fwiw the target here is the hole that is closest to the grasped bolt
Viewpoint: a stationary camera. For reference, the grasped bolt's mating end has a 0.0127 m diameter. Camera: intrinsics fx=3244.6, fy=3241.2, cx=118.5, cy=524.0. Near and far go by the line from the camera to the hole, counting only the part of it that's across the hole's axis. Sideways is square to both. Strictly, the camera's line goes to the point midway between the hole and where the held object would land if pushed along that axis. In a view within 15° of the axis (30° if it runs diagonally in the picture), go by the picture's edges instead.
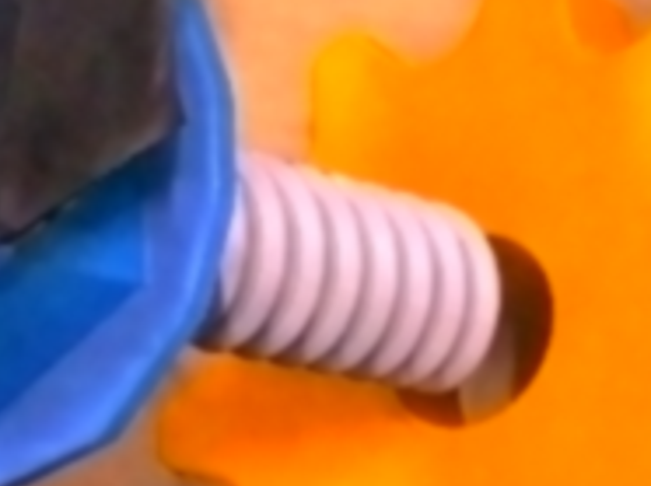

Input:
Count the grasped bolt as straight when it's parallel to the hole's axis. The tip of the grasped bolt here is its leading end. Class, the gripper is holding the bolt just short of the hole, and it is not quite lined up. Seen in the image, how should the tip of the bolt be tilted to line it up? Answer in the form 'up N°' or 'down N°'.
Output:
down 7°
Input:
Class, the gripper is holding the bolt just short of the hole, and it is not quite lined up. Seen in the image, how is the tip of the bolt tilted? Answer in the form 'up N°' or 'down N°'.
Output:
up 7°
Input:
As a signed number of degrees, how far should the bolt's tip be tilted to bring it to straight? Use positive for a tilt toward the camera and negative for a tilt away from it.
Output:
+6°
